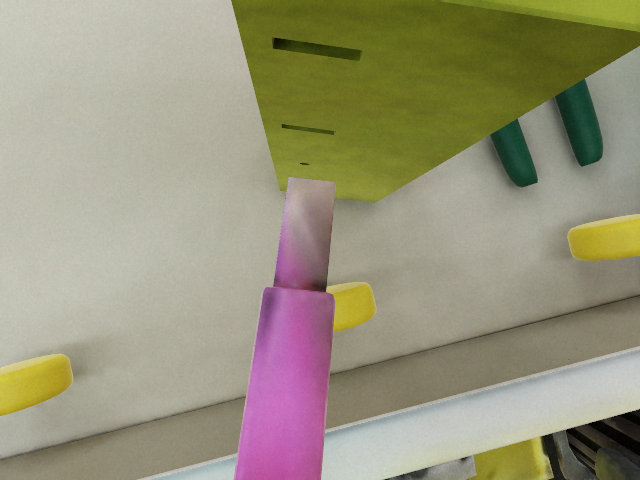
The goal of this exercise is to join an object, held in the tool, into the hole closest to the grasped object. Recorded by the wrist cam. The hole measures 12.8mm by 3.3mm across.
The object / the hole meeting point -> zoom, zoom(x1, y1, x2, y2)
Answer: zoom(180, 20, 490, 330)
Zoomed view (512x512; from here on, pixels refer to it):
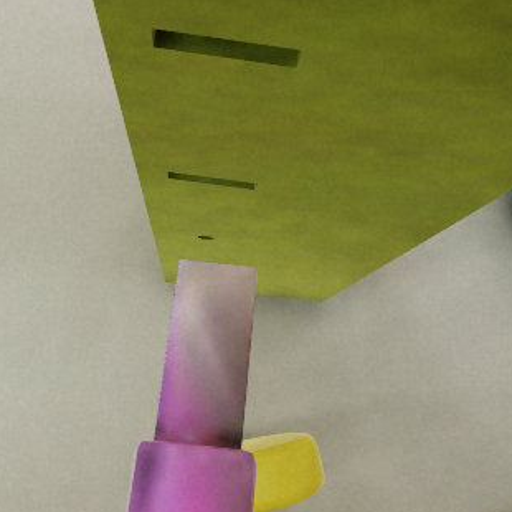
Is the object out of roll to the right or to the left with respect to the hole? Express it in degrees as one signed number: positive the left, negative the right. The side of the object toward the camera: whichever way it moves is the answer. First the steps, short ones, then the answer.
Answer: Across its leading end, its midline runs from (179, 261) to (257, 269)
Matched to the hole, that would run from (179, 260) to (257, 270)
So it's rolled about 2° to the left
So: 2
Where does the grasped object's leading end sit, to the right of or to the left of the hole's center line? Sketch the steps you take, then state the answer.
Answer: Leading end at (218, 265), hole at (211, 180)
Gap along the axis ≈ 12.5 mm
Pushed straight in, it lands at (228, 177)
Its miss has a component of 16.3 px to the right
Scale that way ≈ 7.04 px/mm
Offset = 16.3 / 7.04 = 2.3 mm
So: Right
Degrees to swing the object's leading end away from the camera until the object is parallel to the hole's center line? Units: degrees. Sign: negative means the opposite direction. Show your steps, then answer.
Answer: If it were straight, the object would be seen about 80° from end-on
It's seen about 60° from end-on
Its rear end leans 80 - 60 = 20° nearer to the camera, so its leading end points further from the camera
So: -20
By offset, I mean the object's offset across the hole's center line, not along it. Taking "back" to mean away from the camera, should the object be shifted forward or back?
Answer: back
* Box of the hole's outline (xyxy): [167, 171, 257, 189]
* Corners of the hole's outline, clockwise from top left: (167, 171), (257, 183), (254, 189), (168, 178)
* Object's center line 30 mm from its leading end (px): (194, 476)
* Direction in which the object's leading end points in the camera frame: [0.09, -0.92, 0.38]
